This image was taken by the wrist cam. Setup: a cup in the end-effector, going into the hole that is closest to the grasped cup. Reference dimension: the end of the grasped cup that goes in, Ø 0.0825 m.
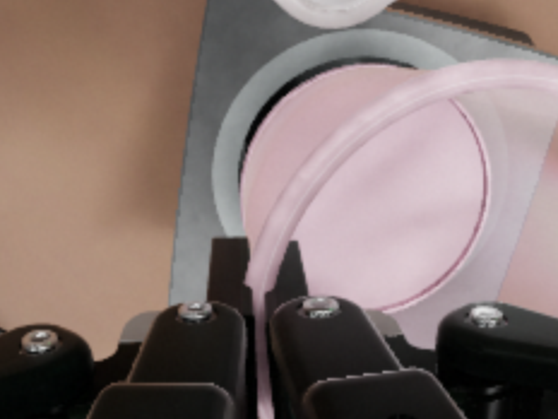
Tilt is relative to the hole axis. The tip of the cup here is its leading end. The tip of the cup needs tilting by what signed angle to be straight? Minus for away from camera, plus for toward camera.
+5°

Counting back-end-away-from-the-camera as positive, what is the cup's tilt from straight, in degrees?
-5 degrees

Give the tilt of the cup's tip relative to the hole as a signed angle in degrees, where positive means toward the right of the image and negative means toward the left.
-10°
